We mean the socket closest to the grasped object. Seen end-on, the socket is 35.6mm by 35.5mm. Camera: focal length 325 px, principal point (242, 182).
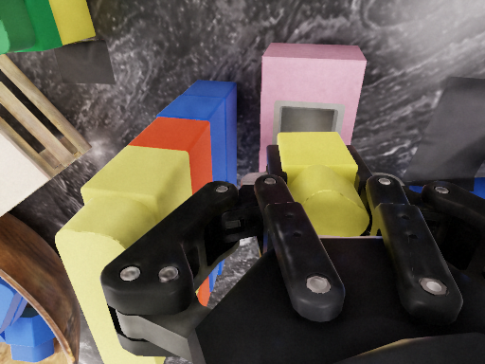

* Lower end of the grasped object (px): (305, 159)
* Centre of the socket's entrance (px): (305, 134)
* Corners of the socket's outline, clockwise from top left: (279, 105), (338, 109), (330, 161), (276, 156)
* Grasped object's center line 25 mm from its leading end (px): (313, 182)
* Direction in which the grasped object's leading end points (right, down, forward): [0.03, -0.50, 0.86]
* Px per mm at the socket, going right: 1.6
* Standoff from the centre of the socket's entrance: 37.3 mm
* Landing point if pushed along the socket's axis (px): (307, 131)
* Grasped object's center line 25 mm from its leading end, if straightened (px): (304, 183)
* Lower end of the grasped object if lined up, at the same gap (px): (304, 162)
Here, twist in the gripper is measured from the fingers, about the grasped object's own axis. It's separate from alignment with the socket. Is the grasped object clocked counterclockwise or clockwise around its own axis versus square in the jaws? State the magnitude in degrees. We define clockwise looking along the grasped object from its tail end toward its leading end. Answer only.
0.6° counterclockwise
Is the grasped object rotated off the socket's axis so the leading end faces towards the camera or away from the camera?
Away
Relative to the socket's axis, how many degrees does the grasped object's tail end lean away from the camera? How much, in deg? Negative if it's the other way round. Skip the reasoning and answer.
-1.9
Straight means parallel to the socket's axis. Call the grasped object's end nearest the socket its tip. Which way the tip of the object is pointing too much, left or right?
It points too much to the left.
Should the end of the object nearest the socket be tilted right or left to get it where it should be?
right
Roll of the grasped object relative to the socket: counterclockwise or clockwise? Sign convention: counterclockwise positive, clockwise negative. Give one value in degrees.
+1.7
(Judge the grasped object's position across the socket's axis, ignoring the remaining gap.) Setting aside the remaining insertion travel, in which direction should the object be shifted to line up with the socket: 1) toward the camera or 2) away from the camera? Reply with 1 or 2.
2
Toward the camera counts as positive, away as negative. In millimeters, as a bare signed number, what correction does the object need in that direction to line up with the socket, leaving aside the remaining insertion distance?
-1.9
